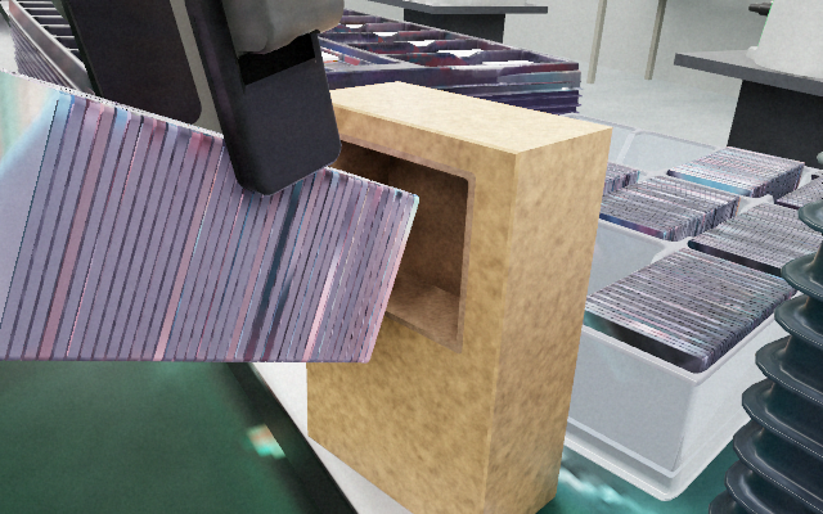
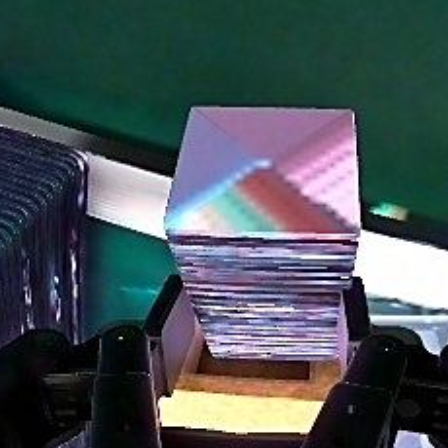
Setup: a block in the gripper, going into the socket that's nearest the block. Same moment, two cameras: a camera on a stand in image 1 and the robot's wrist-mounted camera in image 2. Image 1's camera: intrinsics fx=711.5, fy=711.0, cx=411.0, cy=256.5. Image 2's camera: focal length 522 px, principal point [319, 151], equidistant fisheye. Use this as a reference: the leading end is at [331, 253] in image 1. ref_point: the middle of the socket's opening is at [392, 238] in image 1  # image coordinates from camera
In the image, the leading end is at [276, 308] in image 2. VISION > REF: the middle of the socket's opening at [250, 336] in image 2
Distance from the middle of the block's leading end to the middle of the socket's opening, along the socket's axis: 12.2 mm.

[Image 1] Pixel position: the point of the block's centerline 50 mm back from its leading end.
[167, 225]

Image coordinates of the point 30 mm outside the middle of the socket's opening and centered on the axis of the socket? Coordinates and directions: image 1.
[303, 267]

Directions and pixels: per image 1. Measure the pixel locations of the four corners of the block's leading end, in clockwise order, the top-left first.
[299, 157], [421, 196], [368, 364], [257, 301]

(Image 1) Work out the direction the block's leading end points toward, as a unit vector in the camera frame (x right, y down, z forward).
[0.63, 0.12, 0.77]

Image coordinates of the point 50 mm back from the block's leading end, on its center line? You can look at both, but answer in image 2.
[271, 241]

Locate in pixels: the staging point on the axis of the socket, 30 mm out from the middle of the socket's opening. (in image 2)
[246, 280]

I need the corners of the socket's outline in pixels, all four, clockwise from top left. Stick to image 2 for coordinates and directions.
[200, 297], [311, 303], [309, 380], [179, 372]

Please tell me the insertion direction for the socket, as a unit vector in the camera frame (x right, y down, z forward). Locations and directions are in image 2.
[-0.03, 0.91, 0.41]

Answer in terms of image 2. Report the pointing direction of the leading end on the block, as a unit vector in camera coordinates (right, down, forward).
[-0.03, 0.68, 0.73]

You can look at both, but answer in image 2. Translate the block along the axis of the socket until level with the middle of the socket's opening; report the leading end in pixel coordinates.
[277, 330]

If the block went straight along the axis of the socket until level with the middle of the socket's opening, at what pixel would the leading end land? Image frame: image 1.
[365, 242]

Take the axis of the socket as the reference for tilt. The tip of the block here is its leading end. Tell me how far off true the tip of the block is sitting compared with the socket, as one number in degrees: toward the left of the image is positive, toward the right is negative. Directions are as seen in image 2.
-2.3°

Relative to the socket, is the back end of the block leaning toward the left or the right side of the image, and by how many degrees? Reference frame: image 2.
Toward the left side, 2.3 degrees

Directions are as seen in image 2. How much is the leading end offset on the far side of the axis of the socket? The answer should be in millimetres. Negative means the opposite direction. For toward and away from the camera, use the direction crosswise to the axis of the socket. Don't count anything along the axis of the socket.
3

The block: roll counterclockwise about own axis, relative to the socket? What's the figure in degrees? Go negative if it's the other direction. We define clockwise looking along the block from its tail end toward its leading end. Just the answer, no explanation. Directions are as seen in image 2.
1.0

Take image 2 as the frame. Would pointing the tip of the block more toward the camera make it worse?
No

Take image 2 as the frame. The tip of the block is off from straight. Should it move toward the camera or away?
toward

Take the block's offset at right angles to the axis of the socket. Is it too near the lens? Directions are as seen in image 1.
No
